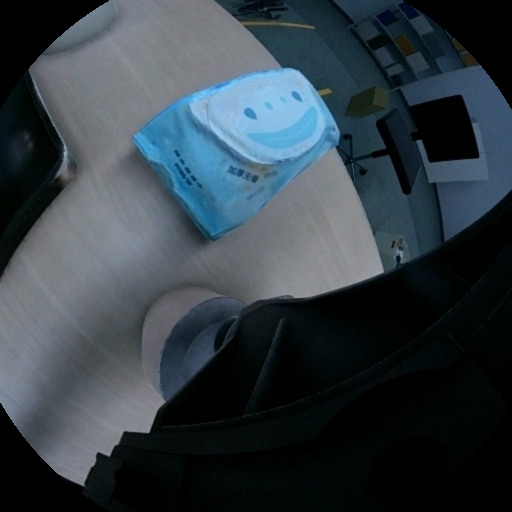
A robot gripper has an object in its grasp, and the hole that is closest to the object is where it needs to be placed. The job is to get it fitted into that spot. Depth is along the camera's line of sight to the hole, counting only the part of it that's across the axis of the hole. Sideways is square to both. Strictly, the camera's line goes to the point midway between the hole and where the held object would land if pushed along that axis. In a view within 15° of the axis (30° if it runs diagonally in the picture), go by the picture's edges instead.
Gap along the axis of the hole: 12 mm
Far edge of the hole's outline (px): (244, 371)

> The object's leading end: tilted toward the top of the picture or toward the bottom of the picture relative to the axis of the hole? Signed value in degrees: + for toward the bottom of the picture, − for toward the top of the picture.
-0.3

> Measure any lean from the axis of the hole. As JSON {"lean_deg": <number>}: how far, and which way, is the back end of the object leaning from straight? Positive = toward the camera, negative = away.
{"lean_deg": -5.8}

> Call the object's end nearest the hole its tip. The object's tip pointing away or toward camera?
toward
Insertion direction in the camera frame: [-0.77, -0.01, 0.63]
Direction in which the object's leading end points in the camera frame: [-0.82, -0.08, 0.57]
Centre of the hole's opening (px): (220, 362)
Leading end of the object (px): (232, 339)
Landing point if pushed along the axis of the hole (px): (219, 334)
